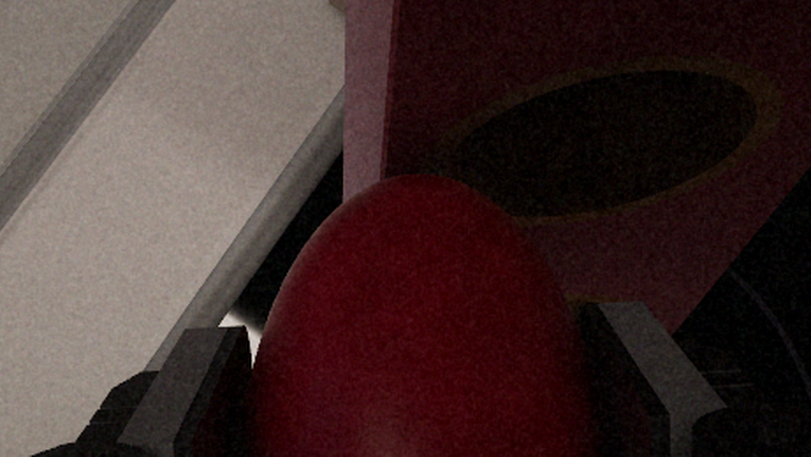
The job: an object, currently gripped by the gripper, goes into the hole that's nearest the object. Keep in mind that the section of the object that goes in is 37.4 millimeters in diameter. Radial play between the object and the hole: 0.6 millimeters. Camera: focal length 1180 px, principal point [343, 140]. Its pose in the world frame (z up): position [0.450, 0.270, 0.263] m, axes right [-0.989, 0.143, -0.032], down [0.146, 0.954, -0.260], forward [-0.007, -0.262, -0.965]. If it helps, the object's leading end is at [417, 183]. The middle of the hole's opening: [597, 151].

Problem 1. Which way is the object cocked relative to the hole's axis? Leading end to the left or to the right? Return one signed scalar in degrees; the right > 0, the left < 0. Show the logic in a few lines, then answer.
Leading end at [417, 183]
30 mm back along its center line: [421, 432]
If it were straight, that would be at [462, 430]
The difference has a component of 39.6 px to the left
At about 9.15 px/mm, that's 39.6 / 9.15 = 4.3 mm
Its rear end leans asin(4.3 / 30) = 8° that way, so its leading end points to the right
So: 8
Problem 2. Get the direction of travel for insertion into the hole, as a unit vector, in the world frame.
[0.00, -0.98, -0.20]
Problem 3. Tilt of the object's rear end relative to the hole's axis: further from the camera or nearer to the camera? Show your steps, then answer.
If it were straight, the object would be seen about 66° from end-on
It's seen about 65° from end-on
Its rear end leans 66 - 65 = 1° nearer to the camera, so its leading end points further from the camera
So: Nearer
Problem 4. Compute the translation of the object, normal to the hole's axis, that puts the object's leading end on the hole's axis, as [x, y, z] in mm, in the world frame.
[-22.9, 0.7, -3.1]
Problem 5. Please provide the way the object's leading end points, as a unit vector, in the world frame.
[-0.15, -0.97, -0.21]
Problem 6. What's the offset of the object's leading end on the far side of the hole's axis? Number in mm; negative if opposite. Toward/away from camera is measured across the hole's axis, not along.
-6.6
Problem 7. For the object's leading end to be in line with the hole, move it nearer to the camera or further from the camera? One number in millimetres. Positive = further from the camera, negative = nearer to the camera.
6.6
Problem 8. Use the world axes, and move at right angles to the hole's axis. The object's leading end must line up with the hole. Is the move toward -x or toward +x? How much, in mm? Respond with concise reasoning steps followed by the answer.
Move to the right ≈ 22.1 mm, along [-0.99, -0.03, 0.15]
Move further from the camera ≈ 6.6 mm, along [-0.15, 0.20, -0.97]
x: 22.1 × -0.99 + 6.6 × -0.15 = -22.9 mm
So: -x, 22.9 mm
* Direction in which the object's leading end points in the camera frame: [0.02, -0.89, 0.46]
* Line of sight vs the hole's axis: 66°
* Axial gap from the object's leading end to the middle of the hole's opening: 2.0 mm
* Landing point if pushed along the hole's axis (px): [414, 168]
